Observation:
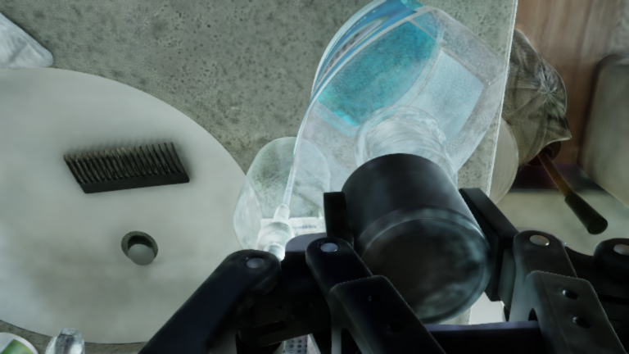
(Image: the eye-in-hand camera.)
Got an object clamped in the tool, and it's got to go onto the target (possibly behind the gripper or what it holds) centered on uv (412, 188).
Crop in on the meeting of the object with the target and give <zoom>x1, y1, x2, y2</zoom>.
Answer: <zoom>280, 130, 480, 330</zoom>
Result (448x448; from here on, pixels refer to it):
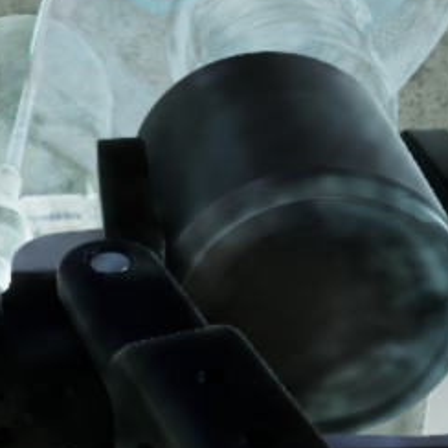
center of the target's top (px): (296, 130)
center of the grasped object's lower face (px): (262, 170)
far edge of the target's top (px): (318, 214)
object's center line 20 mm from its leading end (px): (285, 232)
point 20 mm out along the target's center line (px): (313, 185)
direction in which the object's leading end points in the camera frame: [-0.01, -0.38, 0.92]
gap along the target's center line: 14.6 mm
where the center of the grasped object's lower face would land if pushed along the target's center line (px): (253, 131)
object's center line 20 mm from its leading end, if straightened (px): (276, 235)
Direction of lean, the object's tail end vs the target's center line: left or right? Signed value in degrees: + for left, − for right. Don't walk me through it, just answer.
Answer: -4
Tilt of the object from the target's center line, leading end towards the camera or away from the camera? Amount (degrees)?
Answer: 1° away
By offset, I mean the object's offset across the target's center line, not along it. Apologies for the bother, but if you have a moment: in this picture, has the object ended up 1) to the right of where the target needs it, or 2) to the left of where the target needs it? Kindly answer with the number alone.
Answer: 2
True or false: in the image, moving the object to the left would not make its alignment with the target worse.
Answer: False
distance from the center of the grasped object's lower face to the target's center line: 7.4 mm
